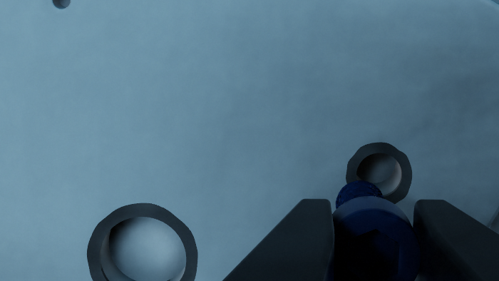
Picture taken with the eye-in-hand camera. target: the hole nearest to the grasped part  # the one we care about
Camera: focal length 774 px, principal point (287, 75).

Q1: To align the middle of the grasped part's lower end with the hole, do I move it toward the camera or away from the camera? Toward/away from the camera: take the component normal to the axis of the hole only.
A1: Away
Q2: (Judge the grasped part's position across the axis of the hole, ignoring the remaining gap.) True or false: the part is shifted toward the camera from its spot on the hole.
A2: True
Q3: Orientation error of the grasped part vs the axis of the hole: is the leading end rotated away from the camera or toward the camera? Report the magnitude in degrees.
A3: Away, 5°
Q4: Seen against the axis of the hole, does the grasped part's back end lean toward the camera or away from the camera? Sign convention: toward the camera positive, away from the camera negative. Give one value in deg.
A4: +5
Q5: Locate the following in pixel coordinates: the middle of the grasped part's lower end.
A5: (359, 203)
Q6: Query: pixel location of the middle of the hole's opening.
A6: (379, 175)
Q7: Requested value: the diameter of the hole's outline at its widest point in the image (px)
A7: 46 px
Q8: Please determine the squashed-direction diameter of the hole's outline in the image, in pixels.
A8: 44 px
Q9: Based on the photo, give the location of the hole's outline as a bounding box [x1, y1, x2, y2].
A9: [356, 153, 402, 196]
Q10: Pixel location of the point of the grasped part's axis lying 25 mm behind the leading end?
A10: (372, 246)
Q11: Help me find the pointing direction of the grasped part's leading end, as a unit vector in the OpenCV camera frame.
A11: [0.03, -0.07, 1.00]
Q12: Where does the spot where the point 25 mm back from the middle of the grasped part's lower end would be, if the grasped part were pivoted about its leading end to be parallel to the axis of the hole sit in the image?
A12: (375, 259)
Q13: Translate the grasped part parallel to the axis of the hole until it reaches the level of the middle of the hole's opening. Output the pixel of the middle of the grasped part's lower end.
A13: (351, 173)
